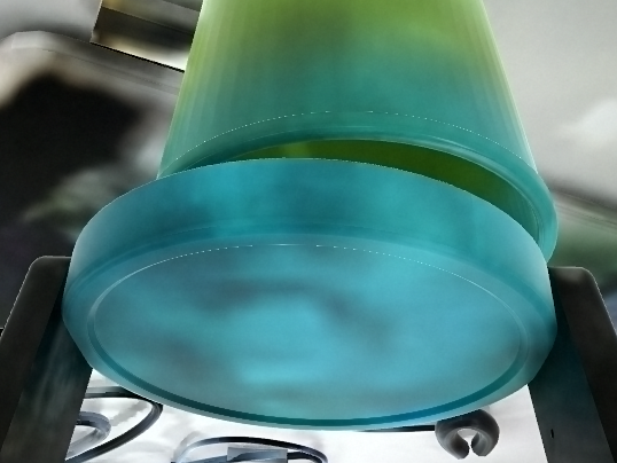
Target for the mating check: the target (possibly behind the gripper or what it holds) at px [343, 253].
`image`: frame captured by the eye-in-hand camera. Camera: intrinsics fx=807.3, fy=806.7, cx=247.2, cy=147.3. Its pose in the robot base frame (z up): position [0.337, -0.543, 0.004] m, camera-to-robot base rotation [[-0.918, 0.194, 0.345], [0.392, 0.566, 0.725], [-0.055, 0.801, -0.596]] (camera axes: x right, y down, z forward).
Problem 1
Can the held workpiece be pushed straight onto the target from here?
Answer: No. Move the held workpiece 6.2 mm right and 1.7 mm away from the camera. Then push it straight on.
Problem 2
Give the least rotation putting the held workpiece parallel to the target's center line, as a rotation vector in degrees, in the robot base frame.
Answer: [-1, -1, 0]
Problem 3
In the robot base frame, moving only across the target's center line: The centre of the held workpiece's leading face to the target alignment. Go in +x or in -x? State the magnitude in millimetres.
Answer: -x, 5.3 mm
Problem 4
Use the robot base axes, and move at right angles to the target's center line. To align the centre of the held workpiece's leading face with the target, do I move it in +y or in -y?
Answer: +y
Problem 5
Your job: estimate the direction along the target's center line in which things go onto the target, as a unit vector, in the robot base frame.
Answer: [0.00, 0.00, -1.00]
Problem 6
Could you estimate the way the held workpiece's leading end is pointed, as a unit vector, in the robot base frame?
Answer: [-0.01, 0.01, -1.00]
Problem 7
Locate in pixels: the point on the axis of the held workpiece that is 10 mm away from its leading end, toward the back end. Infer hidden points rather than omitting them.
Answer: (302, 354)
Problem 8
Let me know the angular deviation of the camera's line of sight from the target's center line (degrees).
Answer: 60.7°
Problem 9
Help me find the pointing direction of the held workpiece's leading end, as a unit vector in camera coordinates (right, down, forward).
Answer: [0.07, -0.80, 0.60]
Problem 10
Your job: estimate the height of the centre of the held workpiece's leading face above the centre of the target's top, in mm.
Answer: 8.0 mm
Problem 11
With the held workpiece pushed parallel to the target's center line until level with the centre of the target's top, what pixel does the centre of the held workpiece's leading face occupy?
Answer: (305, 248)
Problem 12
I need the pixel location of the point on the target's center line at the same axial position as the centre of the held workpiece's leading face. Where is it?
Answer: (344, 298)
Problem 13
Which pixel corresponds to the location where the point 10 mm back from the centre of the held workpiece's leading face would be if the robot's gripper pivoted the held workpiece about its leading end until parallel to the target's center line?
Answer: (303, 354)
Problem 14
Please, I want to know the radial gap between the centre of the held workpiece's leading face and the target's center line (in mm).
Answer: 6.4 mm
